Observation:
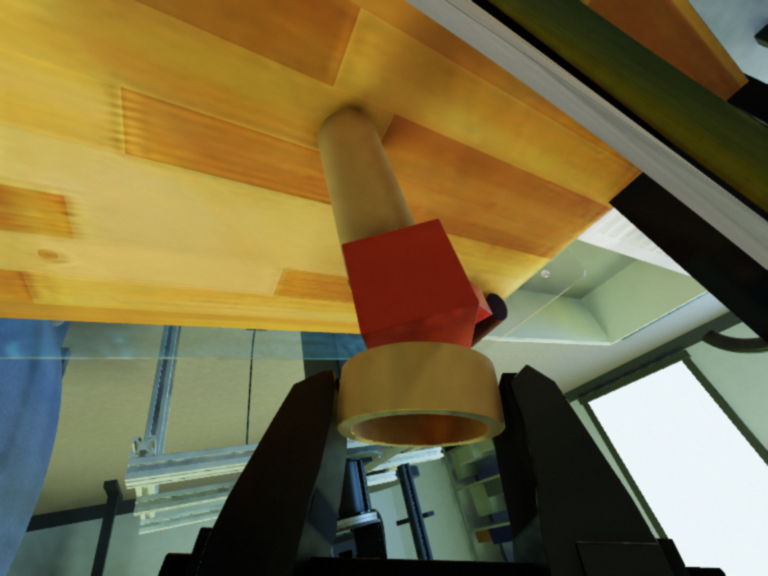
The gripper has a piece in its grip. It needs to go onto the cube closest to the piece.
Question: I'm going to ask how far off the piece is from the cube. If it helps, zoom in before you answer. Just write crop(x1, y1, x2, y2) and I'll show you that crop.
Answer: crop(280, 180, 560, 460)
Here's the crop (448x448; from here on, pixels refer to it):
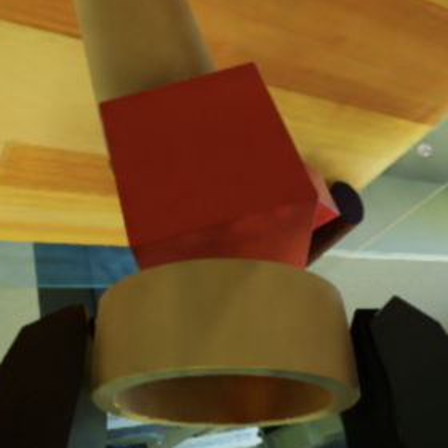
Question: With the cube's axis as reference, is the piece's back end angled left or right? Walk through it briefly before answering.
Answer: Leading end at (218, 310)
10 mm back along its center line: (221, 371)
If it were straight, that would be at (236, 369)
The difference has a component of 15.0 px left
At about 6.26 px/mm, that's 15.0 / 6.26 = 2.4 mm
Its back end leans asin(2.4 / 10) = 14° that way, so its leading end points right
Final answer: Left
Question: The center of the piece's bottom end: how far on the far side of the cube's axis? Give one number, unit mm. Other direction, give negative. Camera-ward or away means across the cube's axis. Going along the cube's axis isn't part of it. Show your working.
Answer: Leading end at (218, 310), cube at (229, 264)
Gap along the axis ≈ 5.5 mm
Pushed straight on, it lands at (209, 281)
Its miss has a component of 11.2 px farther from the camera
Scale that way ≈ 2.33 px/mm
Offset = 11.2 / 2.33 = 4.8 mm
Final answer: 4.8
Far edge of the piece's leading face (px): (231, 347)
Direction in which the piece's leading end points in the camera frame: [0.01, -0.82, 0.58]
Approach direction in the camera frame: [-0.23, -0.79, 0.57]
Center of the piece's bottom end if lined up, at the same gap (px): (239, 293)
